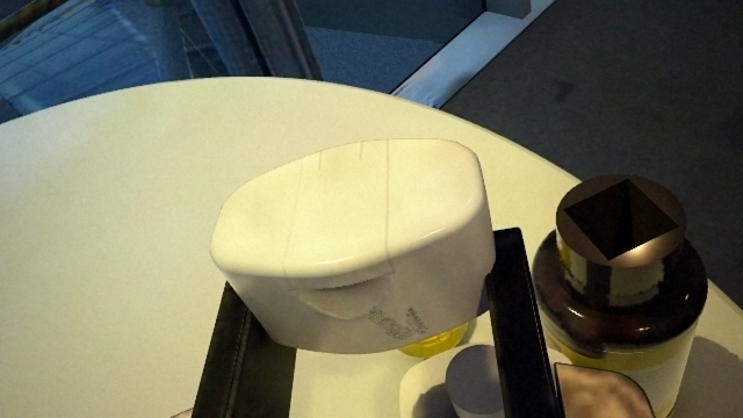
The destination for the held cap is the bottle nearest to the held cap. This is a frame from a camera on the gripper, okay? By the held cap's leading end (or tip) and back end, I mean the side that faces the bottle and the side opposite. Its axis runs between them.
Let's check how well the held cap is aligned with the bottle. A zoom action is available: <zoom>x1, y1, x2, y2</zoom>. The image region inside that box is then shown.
<zoom>180, 38, 560, 418</zoom>
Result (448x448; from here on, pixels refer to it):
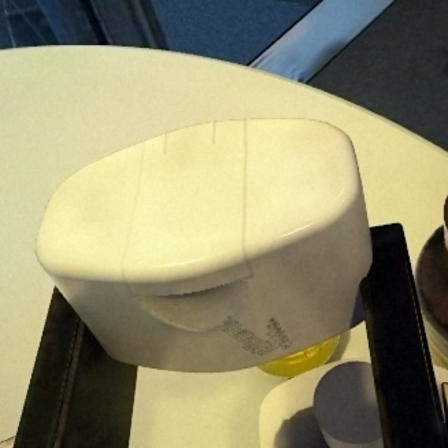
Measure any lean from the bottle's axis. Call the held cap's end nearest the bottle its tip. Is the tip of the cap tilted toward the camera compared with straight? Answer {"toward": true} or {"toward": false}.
{"toward": true}
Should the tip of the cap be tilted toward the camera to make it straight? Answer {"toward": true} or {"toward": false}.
{"toward": false}
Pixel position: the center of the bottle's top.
[356, 400]
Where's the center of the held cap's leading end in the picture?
[233, 290]
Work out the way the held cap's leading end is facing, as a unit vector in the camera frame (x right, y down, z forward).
[0.28, 0.70, 0.66]
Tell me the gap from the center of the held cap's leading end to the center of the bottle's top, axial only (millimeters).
45.9
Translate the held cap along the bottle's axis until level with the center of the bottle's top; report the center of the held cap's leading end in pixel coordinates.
[289, 410]
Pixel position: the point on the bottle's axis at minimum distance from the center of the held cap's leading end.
[319, 274]
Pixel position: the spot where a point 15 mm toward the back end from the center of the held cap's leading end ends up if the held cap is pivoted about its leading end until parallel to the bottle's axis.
[207, 233]
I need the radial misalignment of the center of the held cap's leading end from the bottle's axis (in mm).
13.9
